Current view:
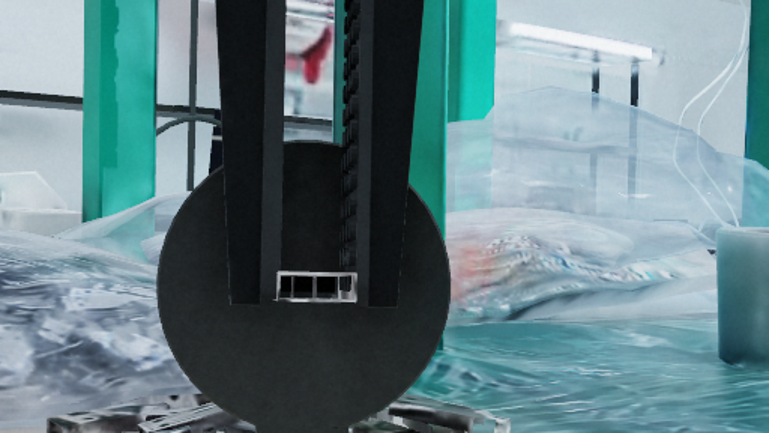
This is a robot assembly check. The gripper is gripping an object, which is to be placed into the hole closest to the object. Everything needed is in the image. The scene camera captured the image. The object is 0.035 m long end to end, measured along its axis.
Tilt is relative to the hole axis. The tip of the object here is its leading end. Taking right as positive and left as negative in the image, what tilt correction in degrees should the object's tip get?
2°
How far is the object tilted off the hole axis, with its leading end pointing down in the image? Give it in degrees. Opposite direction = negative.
5
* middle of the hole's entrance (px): (305, 287)
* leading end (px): (303, 288)
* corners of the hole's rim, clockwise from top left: (270, 271), (341, 272), (340, 302), (269, 301)
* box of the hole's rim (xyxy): [269, 271, 341, 302]
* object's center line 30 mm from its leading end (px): (314, 287)
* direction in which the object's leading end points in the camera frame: [-0.14, 0.07, 0.99]
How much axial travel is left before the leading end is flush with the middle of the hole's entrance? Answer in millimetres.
Hard to tell when looking along the axis: roughly 0 to 20 mm. A look from the side would settle it.
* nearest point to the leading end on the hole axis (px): (306, 288)
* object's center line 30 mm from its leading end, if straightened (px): (306, 304)
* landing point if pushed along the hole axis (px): (302, 287)
